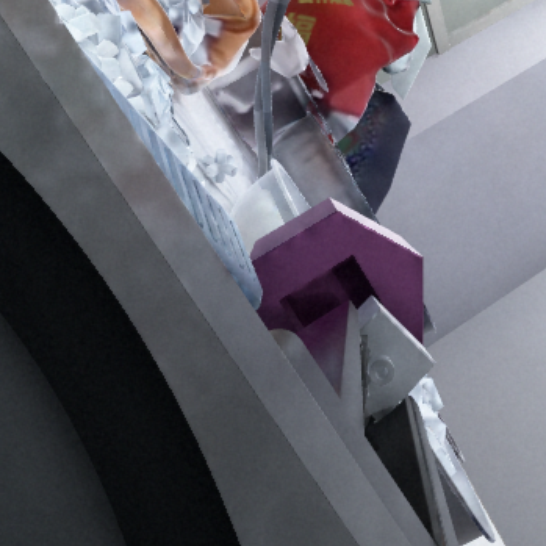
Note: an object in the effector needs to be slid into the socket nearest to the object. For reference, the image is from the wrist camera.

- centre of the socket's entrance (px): x=337, y=312
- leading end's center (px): x=370, y=348
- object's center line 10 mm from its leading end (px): x=377, y=362
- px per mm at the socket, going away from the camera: 4.1
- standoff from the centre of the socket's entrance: 2.8 mm
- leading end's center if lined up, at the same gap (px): x=338, y=316
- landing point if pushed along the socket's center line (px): x=369, y=343
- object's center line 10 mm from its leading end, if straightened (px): x=376, y=364
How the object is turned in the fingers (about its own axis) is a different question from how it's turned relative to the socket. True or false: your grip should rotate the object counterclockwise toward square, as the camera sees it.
False
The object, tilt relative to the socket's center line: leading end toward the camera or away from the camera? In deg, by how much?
away, 2°
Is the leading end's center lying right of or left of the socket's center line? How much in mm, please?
right, 4.9 mm
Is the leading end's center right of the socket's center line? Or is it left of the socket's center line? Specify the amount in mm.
right, 4.9 mm
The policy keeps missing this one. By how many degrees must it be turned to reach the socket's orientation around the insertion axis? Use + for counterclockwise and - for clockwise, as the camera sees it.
-14°
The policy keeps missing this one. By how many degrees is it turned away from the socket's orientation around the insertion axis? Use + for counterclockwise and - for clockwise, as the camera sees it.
14°
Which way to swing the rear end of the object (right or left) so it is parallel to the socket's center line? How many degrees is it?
left, 2°
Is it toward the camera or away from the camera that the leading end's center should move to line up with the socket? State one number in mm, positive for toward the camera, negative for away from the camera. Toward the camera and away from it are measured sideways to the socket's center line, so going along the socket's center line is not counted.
+9.9
